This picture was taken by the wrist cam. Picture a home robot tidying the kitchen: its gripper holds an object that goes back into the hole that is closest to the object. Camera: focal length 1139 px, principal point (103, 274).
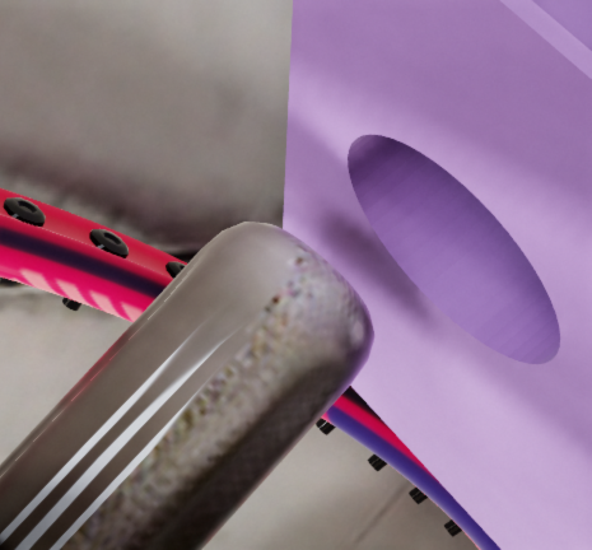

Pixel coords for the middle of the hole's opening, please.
(446, 251)

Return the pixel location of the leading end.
(316, 271)

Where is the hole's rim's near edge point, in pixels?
(495, 217)

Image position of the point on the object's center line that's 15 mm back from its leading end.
(166, 434)

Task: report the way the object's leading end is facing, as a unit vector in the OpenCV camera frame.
[0.68, -0.72, 0.11]

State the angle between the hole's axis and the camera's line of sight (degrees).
69.7

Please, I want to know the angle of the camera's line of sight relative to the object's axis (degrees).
76.1

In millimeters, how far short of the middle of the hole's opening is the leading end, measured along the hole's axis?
4 mm

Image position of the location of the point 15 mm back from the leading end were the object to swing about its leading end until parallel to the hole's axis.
(144, 410)

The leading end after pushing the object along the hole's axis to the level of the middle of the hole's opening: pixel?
(364, 232)

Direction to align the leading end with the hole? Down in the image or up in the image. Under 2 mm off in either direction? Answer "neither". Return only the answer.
down

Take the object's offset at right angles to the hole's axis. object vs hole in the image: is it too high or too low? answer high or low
high

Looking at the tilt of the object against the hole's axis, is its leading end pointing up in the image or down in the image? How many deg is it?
8.2° up

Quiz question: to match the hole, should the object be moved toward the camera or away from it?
Toward it

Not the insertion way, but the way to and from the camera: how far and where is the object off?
10 mm too far from the camera
